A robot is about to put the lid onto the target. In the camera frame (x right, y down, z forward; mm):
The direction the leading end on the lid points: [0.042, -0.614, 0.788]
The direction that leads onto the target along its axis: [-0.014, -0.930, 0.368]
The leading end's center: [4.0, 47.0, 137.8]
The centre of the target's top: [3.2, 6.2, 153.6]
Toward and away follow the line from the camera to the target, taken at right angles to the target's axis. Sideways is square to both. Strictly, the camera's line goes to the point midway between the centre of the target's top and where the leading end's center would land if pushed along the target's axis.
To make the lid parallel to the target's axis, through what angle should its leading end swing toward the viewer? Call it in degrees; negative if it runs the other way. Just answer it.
31
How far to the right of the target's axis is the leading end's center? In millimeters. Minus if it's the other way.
0
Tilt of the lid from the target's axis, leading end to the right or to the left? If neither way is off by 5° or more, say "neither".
neither
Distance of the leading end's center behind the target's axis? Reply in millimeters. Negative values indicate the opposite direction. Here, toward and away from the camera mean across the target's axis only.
0
